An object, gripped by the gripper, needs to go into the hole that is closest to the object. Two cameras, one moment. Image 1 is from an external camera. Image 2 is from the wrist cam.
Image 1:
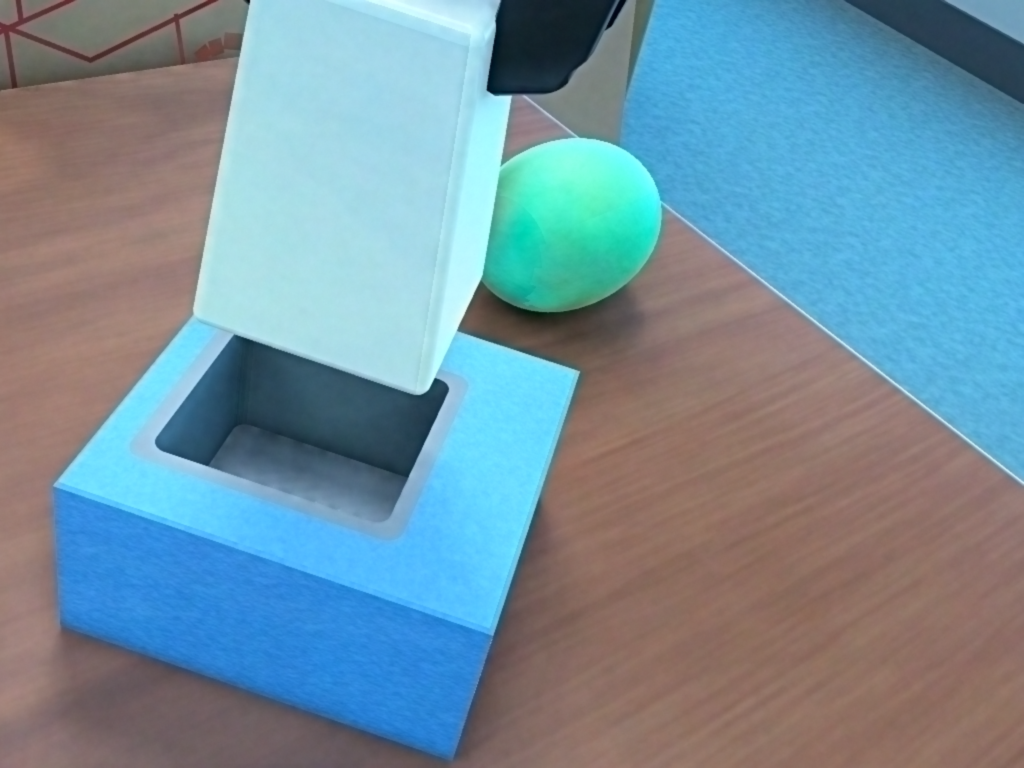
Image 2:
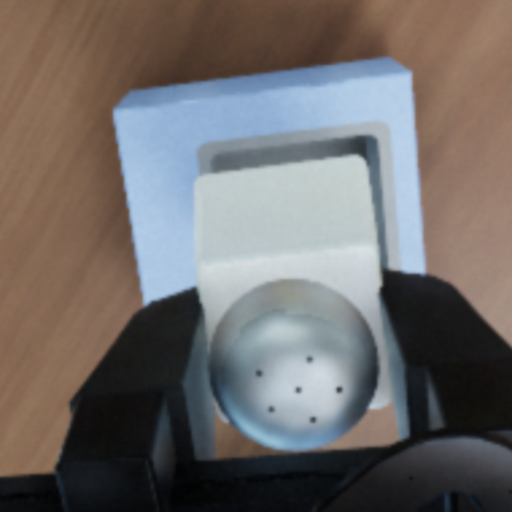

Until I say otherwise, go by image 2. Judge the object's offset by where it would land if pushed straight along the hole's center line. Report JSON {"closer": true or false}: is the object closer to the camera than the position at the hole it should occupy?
{"closer": true}
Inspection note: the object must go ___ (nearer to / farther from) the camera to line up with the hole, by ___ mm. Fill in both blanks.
Farther from, 4 mm
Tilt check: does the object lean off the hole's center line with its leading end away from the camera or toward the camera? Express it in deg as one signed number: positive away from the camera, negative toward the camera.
0.7
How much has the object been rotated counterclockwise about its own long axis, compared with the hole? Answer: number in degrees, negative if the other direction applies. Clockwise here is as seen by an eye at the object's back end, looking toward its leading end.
0.6
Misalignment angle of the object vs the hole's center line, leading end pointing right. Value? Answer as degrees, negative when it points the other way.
1.0
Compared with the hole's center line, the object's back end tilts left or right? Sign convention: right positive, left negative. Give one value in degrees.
-1.0
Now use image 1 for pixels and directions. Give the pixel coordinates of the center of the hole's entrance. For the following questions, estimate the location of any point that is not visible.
[311, 413]
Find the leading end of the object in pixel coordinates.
[345, 297]
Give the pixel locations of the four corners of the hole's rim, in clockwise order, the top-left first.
[247, 316], [452, 383], [385, 526], [149, 446]
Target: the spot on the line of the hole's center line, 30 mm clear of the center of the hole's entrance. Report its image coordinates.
[330, 275]
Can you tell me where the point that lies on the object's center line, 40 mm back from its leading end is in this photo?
[385, 66]
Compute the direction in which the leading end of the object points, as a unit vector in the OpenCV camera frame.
[-0.22, 0.73, 0.64]
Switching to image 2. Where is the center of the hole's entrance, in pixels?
[301, 221]
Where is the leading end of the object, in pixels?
[288, 242]
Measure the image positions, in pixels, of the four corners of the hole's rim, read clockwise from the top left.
[209, 154], [377, 133], [390, 286], [229, 304]
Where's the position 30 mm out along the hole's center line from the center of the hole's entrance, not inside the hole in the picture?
[309, 258]
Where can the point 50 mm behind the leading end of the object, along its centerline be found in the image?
[295, 327]
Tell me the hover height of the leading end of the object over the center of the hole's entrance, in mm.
30 mm
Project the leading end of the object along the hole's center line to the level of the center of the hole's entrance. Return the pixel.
[282, 207]
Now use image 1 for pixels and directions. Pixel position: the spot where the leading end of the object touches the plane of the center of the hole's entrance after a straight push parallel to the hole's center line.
[324, 435]
